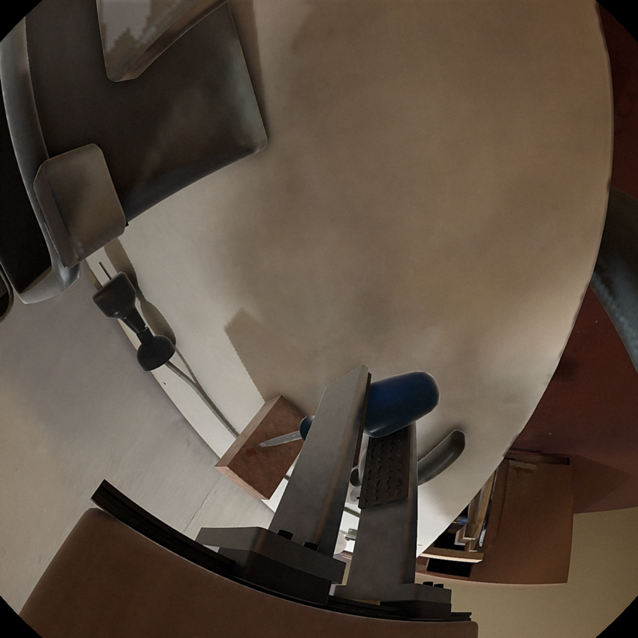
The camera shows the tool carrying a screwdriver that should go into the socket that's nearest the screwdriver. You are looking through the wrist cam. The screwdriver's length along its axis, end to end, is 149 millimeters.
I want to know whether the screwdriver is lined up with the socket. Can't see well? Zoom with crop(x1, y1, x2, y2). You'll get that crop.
crop(210, 390, 310, 490)
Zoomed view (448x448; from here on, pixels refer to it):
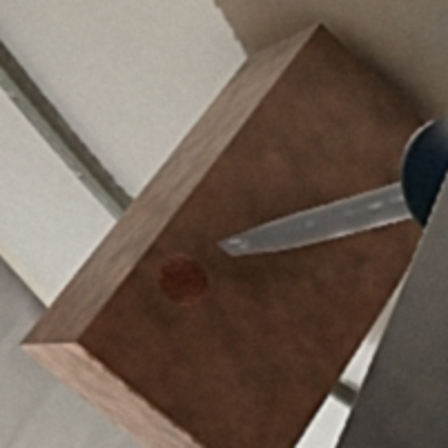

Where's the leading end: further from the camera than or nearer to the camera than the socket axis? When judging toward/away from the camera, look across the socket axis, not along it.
Further

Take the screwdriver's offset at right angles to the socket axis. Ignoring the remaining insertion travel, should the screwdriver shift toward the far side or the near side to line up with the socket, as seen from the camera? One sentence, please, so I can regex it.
It should shift toward the near side.

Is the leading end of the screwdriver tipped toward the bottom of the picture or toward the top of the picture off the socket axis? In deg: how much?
Down, 2°

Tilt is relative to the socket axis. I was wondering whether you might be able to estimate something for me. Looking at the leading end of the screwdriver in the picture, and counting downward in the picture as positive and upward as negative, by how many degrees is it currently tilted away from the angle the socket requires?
+2°

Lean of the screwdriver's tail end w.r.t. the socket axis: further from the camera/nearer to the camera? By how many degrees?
Further, 2°

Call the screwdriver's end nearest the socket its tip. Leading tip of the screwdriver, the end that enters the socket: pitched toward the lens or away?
Toward the lens
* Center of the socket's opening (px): (183, 280)
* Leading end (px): (226, 249)
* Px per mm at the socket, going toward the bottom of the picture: 5.8
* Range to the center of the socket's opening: 22.8 cm
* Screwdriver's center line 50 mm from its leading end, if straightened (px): (381, 215)
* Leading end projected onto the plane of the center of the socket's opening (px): (223, 249)
